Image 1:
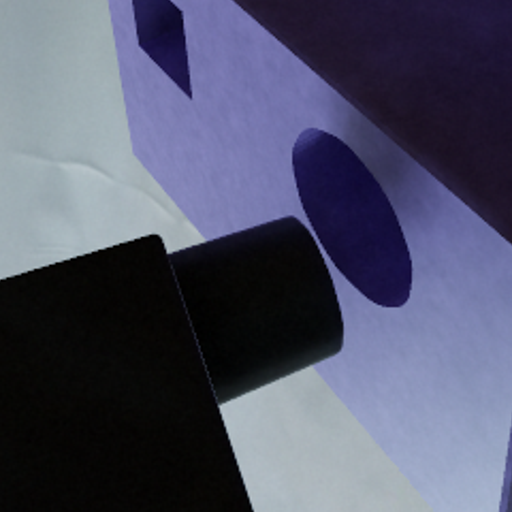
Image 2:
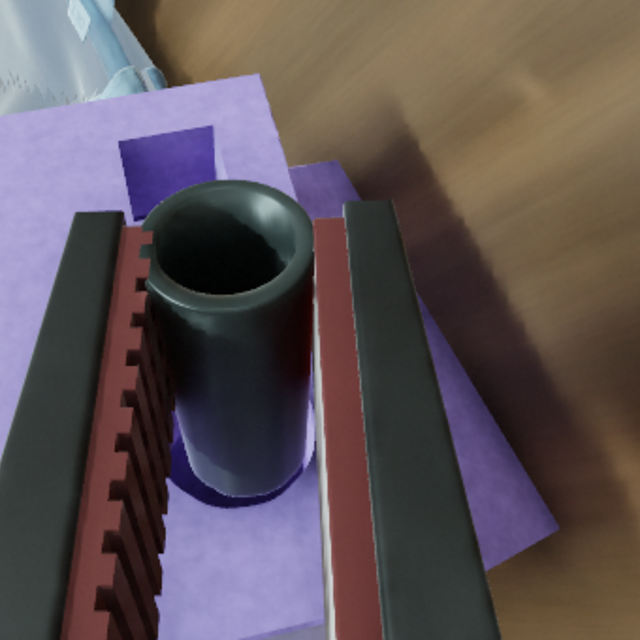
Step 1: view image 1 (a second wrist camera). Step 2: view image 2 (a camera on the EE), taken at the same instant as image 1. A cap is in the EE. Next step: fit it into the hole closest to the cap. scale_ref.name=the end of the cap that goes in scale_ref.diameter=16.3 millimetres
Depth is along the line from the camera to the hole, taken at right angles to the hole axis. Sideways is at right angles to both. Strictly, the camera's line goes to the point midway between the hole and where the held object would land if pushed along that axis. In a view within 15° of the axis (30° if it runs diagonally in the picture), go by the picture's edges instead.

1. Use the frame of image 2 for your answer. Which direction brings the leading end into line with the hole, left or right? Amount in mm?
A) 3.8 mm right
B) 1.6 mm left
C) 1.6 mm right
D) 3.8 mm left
B
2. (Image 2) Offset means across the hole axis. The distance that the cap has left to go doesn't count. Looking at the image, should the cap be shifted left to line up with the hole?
Yes
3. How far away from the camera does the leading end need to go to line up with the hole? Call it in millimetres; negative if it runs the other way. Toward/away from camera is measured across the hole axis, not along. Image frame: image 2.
5.2
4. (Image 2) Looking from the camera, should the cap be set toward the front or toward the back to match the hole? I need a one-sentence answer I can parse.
It should be set toward the back.
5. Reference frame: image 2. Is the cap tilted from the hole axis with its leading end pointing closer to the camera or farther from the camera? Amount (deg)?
Closer, 12 deg
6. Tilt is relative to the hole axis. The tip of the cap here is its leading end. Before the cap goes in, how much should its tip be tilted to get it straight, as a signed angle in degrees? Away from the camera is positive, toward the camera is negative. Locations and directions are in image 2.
+12°
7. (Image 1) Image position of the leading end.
(316, 282)
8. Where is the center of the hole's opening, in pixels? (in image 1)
(348, 218)
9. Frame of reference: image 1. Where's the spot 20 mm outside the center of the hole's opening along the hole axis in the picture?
(198, 303)
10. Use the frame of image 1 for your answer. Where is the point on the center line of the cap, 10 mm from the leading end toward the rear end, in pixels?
(229, 314)
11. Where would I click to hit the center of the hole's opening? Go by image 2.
(234, 427)
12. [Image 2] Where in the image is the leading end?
(246, 444)
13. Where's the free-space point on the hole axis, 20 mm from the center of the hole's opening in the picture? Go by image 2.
(233, 370)
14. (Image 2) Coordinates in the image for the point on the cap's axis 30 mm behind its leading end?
(230, 292)
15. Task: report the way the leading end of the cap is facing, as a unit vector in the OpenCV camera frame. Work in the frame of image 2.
[0.04, 0.63, 0.78]
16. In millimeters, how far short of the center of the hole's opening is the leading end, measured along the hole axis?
8.4 mm
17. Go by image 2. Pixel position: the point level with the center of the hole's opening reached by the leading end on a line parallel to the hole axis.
(245, 464)
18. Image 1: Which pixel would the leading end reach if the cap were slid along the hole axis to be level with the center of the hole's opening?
(379, 245)
